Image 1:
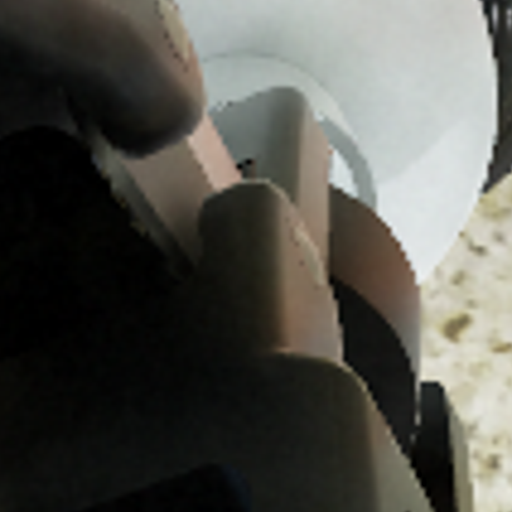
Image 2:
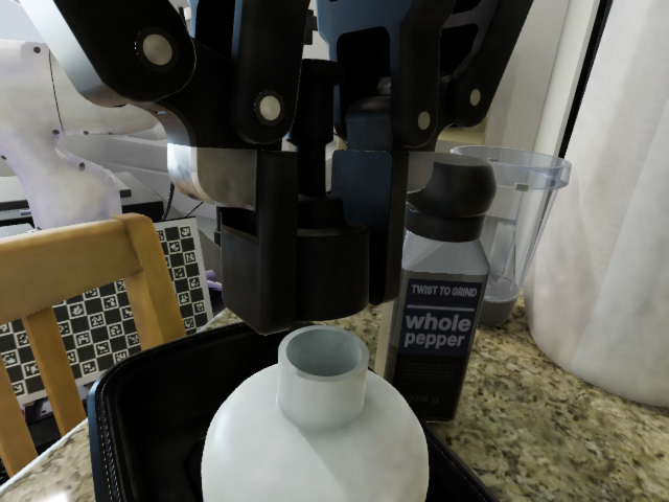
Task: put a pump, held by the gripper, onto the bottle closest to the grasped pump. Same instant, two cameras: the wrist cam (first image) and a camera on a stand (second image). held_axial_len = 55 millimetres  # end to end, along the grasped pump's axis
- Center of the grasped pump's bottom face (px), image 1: (269, 307)
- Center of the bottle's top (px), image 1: (257, 213)
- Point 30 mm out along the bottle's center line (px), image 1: (294, 344)
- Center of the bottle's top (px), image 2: (324, 350)
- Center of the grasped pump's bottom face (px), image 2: (312, 301)
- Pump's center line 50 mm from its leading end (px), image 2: (310, 90)
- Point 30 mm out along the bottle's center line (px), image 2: (330, 245)
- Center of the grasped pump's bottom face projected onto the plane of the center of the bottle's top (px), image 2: (310, 350)
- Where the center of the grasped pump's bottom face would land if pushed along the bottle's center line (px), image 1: (253, 246)
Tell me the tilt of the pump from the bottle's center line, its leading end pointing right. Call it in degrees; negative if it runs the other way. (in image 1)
+12
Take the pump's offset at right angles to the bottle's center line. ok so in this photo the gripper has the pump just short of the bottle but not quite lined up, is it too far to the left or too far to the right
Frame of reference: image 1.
too far to the left
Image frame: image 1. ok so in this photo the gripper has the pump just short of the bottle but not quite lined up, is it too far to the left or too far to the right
too far to the left
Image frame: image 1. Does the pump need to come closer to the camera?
Yes.
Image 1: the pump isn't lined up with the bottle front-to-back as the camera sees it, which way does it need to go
forward, toward the camera
